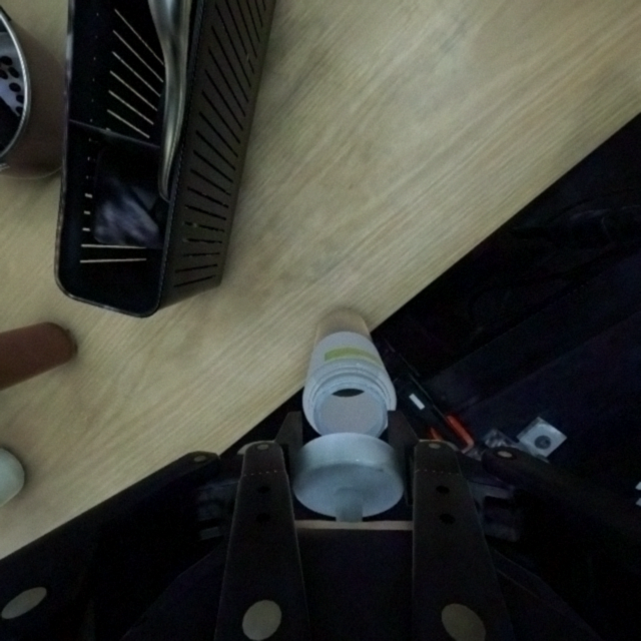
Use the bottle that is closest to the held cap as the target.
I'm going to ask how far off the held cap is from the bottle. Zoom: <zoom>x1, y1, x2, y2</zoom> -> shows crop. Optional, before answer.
<zoom>200, 340, 430, 570</zoom>
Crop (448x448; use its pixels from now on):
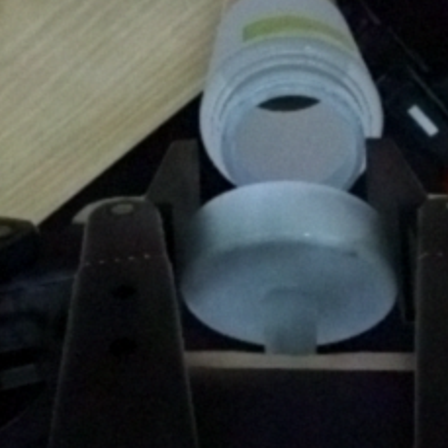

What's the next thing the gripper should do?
Tilt the held cap's rear end 20° toward the viewer, pivoting on its leading end. Move the held cap 3.2 mm to the right and 4.3 mm toward the viewer. Then slide it straight on.

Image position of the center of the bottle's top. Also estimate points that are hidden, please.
(293, 152)

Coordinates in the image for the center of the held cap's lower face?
(286, 242)

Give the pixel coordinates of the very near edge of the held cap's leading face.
(278, 179)

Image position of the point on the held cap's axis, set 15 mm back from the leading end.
(289, 324)

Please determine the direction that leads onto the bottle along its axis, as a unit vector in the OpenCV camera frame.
[0.04, -0.23, 0.97]

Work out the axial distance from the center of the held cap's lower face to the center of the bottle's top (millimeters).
25.1 mm

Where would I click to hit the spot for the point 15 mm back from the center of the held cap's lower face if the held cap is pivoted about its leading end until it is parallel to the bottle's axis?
(289, 304)

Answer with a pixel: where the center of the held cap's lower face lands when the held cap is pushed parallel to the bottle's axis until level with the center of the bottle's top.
(281, 169)
